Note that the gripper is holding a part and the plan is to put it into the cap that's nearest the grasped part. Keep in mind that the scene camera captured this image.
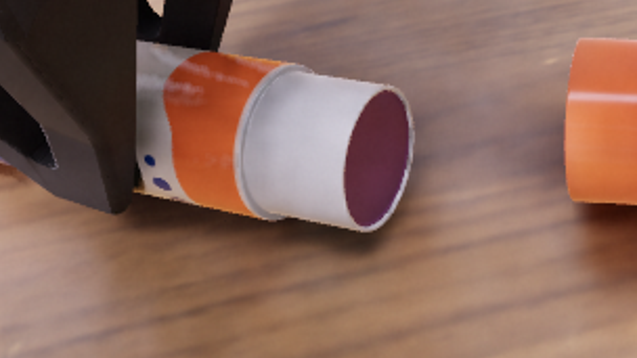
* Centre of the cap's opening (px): (578, 119)
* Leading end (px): (381, 159)
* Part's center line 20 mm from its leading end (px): (276, 140)
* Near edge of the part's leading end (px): (344, 158)
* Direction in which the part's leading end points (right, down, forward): [0.94, 0.15, -0.30]
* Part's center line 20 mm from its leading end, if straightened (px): (268, 152)
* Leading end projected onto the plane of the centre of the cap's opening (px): (567, 170)
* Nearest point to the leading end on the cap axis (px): (401, 111)
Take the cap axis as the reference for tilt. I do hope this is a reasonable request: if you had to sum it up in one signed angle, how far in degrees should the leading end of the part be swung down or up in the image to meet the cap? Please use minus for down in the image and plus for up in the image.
+6°
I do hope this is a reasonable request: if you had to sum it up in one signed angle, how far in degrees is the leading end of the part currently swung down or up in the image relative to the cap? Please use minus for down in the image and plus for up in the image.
-6°
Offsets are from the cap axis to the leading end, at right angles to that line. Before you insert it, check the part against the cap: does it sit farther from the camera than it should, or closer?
Closer
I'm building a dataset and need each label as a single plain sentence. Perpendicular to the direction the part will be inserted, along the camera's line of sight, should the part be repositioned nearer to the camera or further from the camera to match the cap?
It should be repositioned further from the camera.
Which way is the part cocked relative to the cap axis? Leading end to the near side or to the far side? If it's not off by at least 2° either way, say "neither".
Near side
